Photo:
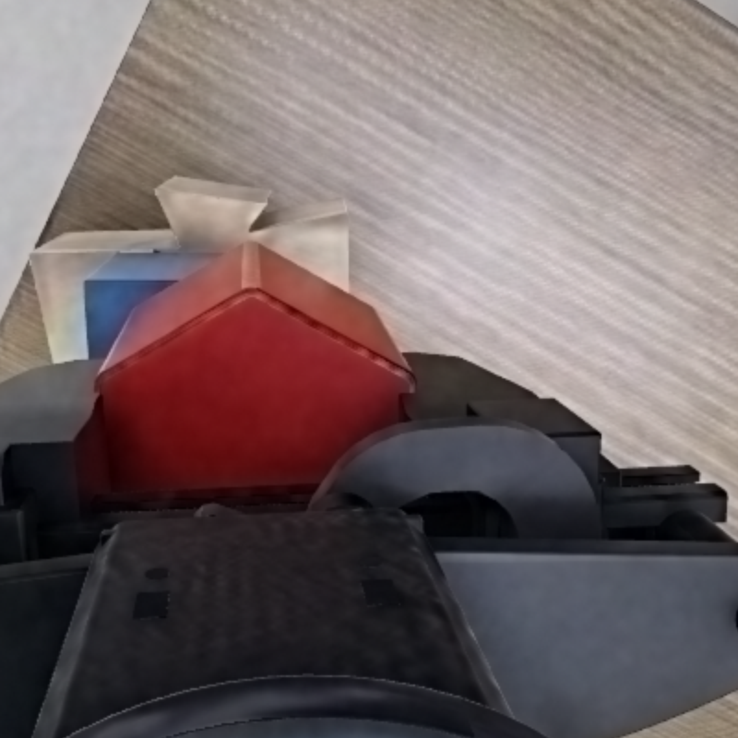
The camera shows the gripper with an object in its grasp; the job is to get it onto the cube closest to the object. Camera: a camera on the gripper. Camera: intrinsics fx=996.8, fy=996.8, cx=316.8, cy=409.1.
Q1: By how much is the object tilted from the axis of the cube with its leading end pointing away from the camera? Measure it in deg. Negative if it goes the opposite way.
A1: 1.4
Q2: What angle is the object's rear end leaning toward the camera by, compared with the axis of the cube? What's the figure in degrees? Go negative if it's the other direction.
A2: 1.4
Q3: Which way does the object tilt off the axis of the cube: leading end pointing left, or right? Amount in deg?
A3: left, 3.0°
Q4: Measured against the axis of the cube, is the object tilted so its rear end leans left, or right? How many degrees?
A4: right, 3.0°
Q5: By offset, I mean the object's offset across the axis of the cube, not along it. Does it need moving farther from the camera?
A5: Yes.
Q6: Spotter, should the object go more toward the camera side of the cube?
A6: No
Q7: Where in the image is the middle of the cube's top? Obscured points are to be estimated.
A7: [177, 370]
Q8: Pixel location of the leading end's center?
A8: [253, 376]
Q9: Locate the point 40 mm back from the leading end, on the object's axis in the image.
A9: [255, 463]
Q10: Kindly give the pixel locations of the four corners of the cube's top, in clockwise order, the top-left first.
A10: [81, 278], [267, 279], [269, 457], [93, 456]
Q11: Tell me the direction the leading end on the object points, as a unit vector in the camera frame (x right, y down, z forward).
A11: [-0.07, -0.30, 0.95]
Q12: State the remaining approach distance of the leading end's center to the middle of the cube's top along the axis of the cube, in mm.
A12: 4 mm
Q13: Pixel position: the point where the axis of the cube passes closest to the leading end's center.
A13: [174, 377]
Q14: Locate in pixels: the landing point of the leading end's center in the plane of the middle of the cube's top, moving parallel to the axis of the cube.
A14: [254, 370]
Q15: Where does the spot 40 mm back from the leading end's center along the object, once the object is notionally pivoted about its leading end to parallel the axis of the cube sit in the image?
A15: [236, 465]
